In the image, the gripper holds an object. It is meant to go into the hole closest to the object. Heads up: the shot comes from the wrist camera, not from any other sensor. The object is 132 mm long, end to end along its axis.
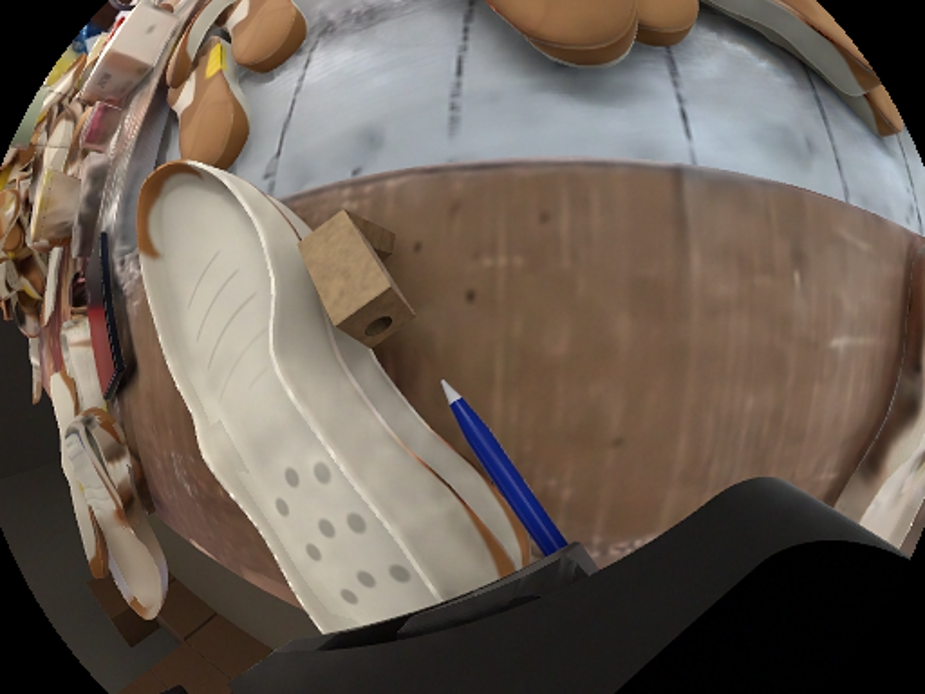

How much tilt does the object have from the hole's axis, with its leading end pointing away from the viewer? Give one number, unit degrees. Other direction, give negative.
0

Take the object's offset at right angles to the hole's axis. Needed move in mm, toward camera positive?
4.0 mm

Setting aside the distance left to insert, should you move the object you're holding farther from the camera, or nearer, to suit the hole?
Nearer

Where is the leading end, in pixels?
x=442, y=380

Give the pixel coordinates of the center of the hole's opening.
x=378, y=326

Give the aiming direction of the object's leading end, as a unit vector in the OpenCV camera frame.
[-0.54, -0.78, 0.31]

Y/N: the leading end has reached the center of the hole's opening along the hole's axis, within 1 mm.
No

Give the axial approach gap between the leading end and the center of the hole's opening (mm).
25.4

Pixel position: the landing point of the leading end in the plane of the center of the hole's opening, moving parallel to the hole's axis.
x=402, y=318
